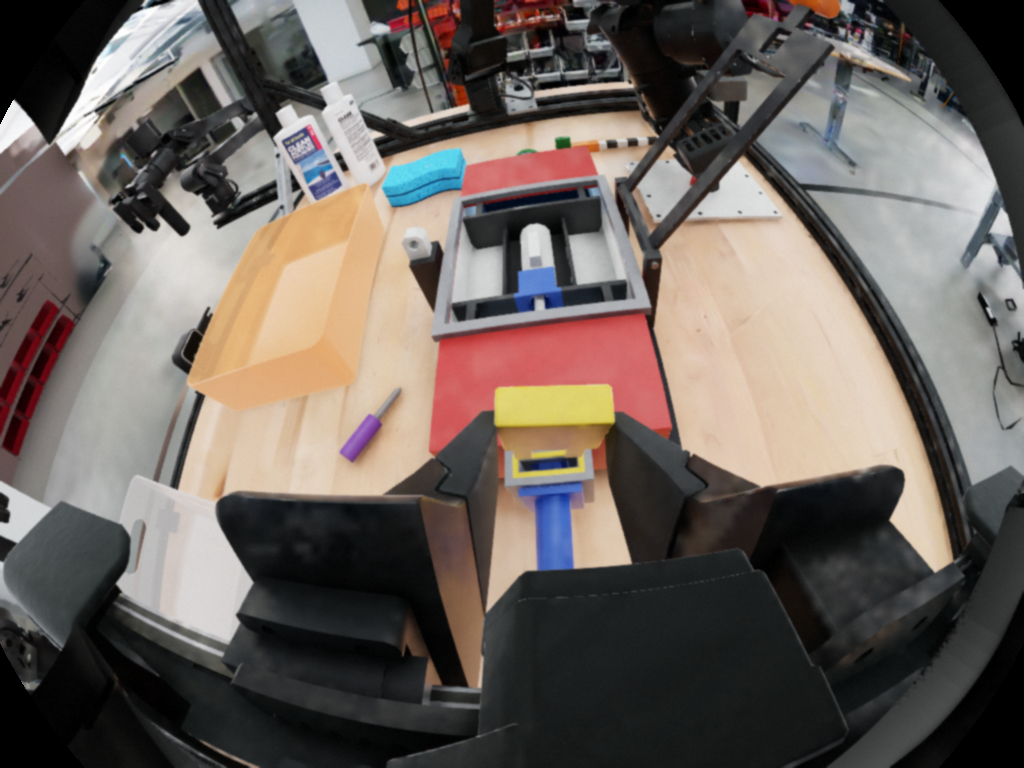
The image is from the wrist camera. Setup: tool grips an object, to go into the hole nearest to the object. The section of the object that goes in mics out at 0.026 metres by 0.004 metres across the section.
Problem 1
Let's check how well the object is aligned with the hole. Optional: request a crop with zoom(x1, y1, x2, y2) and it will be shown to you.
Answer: zoom(460, 320, 700, 560)
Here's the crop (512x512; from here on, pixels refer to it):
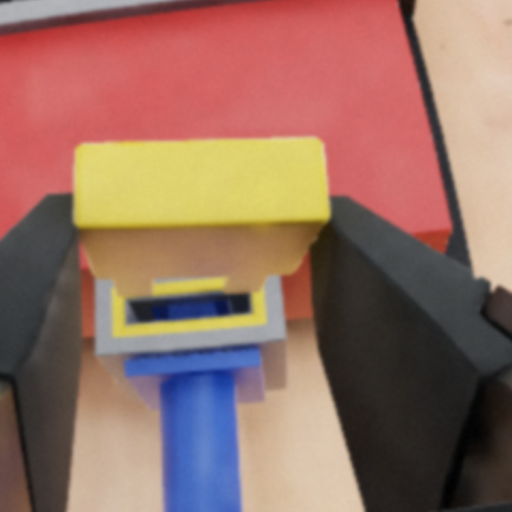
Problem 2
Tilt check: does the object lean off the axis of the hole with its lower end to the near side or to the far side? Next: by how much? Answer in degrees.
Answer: 11° to the far side
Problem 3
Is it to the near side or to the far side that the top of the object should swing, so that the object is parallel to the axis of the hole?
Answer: far side
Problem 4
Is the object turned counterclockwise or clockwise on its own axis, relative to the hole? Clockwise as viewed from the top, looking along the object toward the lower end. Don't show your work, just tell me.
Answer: clockwise
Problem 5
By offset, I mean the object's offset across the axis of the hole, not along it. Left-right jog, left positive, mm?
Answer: 1.1 mm
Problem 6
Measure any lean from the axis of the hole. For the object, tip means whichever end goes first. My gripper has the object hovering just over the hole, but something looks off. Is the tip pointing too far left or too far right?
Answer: Too far left.
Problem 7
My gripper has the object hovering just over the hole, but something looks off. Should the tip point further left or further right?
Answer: Further right.
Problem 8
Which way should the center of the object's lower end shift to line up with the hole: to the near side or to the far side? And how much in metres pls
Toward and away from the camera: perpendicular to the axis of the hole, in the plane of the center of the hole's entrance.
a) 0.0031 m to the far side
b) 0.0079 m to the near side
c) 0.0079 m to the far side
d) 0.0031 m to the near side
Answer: c
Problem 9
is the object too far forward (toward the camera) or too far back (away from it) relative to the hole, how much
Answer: too far forward, 7.9 mm
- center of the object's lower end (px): (187,288)
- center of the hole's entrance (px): (187,305)
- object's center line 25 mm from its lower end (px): (192,256)
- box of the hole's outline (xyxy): [124, 285, 253, 325]
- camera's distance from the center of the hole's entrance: 18.8 cm
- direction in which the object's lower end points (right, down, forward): [0.06, 0.38, 0.92]
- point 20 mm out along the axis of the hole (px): (176,272)
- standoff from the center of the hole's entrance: 0.0297 m
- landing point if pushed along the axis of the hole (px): (203,336)
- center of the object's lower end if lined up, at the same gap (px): (169,253)
